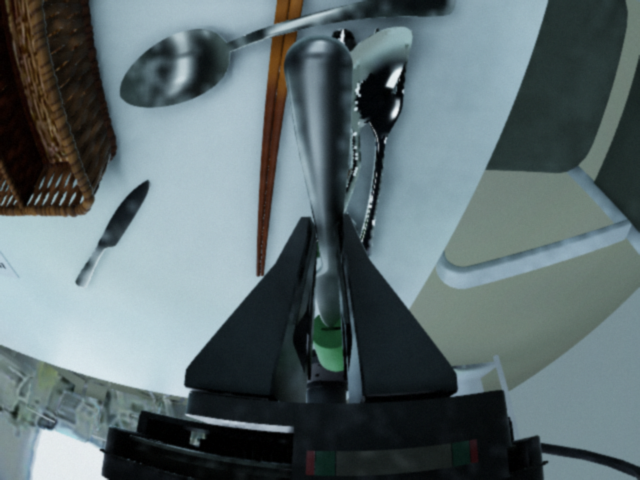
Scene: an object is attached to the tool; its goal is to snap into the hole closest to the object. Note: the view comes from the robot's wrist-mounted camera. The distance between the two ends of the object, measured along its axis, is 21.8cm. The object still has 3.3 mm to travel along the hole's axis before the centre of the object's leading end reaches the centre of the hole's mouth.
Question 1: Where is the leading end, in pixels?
(331,326)

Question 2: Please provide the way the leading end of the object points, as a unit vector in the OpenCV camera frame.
[0.06, 0.53, 0.85]

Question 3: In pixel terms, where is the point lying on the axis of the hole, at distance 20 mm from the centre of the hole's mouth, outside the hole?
(329,316)

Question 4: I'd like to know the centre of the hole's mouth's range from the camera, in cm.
25.7 cm

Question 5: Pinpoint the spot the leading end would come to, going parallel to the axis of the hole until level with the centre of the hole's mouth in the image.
(331,328)

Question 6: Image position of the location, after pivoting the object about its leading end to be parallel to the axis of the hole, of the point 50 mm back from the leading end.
(324,291)

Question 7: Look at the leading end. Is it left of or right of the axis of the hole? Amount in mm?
0 mm

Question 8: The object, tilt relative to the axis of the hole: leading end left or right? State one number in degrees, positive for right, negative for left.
-2

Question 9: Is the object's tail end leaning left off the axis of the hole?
no

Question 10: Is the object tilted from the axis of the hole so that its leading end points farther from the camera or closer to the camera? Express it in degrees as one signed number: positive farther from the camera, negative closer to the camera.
+13

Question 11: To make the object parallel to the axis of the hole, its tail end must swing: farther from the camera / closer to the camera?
farther
